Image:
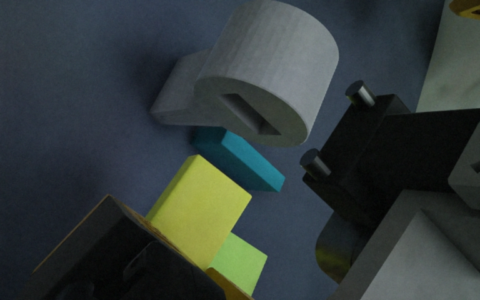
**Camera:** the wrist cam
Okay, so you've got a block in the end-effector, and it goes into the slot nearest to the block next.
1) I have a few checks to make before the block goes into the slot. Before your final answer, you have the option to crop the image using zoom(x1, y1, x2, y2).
zoom(120, 0, 370, 250)
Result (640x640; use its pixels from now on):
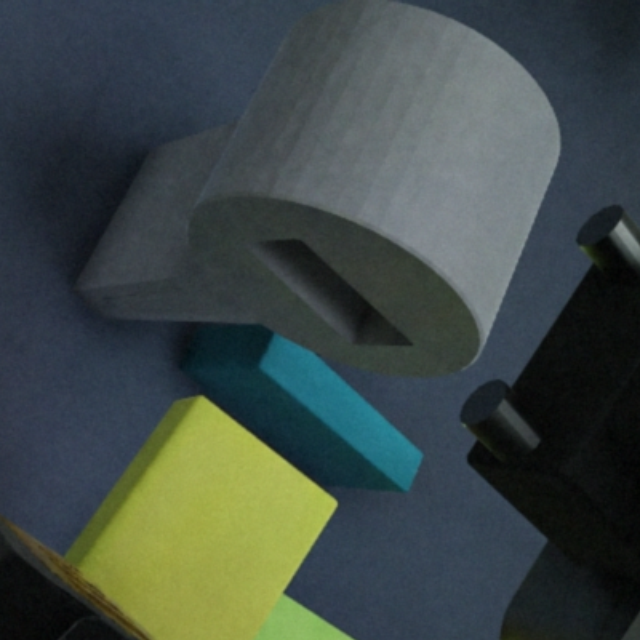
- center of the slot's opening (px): [330, 295]
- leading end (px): [258, 449]
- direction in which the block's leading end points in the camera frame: [0.52, -0.78, 0.34]
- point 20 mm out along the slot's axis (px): [286, 390]
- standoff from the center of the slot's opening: 3.2 cm
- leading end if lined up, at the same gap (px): [257, 452]
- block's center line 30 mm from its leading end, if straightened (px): [181, 614]
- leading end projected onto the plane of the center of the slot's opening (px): [332, 290]
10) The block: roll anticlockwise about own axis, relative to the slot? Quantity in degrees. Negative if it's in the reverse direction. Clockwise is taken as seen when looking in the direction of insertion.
+20
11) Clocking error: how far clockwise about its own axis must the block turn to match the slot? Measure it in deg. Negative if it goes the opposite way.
+20
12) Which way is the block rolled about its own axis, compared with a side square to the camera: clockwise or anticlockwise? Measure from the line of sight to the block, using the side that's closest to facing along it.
clockwise
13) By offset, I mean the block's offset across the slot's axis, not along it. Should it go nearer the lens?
No
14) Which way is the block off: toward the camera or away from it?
Toward the camera, 2 mm.
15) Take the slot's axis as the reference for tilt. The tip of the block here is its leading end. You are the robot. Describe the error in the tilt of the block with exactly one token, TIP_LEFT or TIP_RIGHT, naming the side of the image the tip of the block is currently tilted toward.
TIP_RIGHT
